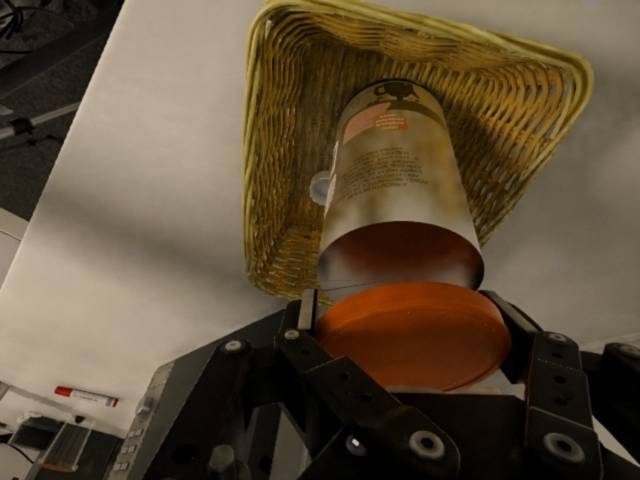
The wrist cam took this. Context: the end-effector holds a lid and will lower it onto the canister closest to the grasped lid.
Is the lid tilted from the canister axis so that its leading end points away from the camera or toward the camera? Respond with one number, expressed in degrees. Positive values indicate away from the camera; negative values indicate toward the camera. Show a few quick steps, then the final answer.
Leading end at (403, 340)
10 mm back along its center line: (407, 363)
If it were straight, that would be at (404, 364)
The difference has a component of 0.5 px toward the camera
At about 1.08 px/mm, that's 0.5 / 1.08 = 0.5 mm
Its tail end leans asin(0.5 / 10) = 3° that way, so its leading end points away from the camera
Answer: 3

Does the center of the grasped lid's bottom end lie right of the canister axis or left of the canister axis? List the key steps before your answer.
Leading end at (403, 340), canister at (396, 279)
Gap along the axis ≈ 25.6 mm
Pushed straight on, it lands at (400, 288)
Its miss has a component of 3.5 px right
Scale that way ≈ 2.26 px/mm
Offset = 3.5 / 2.26 = 1.5 mm
Answer: right

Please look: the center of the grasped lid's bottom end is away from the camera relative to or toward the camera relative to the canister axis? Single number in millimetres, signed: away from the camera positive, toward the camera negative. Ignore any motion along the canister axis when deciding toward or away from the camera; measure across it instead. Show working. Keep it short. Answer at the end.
Leading end at (403, 340), canister at (396, 279)
Gap along the axis ≈ 25.6 mm
Pushed straight on, it lands at (400, 288)
Its miss has a component of 9.5 px away from the camera
Scale that way ≈ 1.29 px/mm
Offset = 9.5 / 1.29 = 7.4 mm
Answer: 7.4

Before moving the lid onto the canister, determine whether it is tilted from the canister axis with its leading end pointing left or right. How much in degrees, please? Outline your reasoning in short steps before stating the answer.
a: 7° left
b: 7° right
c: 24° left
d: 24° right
Leading end at (403, 340)
10 mm back along its center line: (407, 363)
If it were straight, that would be at (404, 364)
The difference has a component of 3.1 px right
At about 2.64 px/mm, that's 3.1 / 2.64 = 1.2 mm
Its tail end leans asin(1.2 / 10) = 7° that way, so its leading end points left
Answer: a
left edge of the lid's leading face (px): (312, 348)
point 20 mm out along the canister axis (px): (398, 318)
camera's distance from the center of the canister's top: 15.7 cm
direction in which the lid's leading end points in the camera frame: [0.00, -0.69, 0.72]
